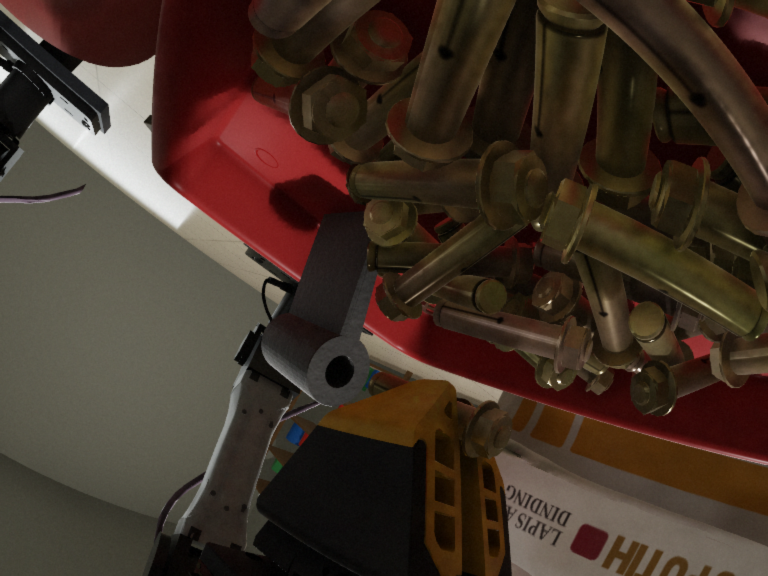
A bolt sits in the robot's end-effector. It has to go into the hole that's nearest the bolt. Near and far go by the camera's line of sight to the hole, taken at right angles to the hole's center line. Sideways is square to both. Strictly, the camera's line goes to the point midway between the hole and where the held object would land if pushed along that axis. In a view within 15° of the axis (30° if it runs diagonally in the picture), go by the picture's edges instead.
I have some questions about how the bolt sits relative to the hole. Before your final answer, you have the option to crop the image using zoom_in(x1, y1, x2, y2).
zoom_in(300, 330, 400, 430)
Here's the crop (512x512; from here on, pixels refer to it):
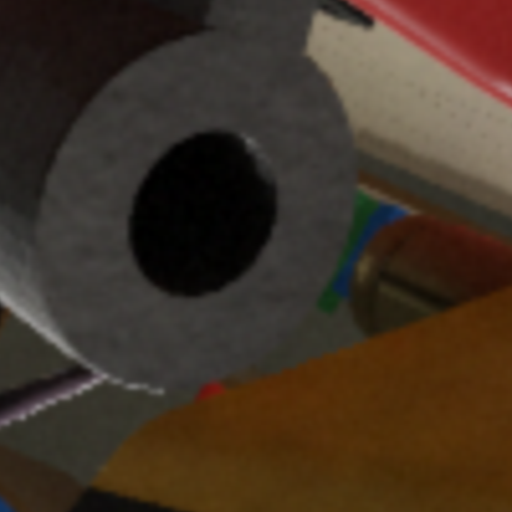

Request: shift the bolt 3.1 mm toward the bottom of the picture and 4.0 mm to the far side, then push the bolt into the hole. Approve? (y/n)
No. That move goes the wrong way. Move the bolt 3.1 mm toward the bottom of the picture and 4.0 mm to the near side. Then guide it straight in.
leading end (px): (399, 278)
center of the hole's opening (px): (205, 214)
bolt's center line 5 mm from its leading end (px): (440, 296)
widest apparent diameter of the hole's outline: 175 px
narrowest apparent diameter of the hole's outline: 138 px
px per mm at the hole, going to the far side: 9.2
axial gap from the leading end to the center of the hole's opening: 20.4 mm
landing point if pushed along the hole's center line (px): (254, 201)
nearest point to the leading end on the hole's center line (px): (348, 294)
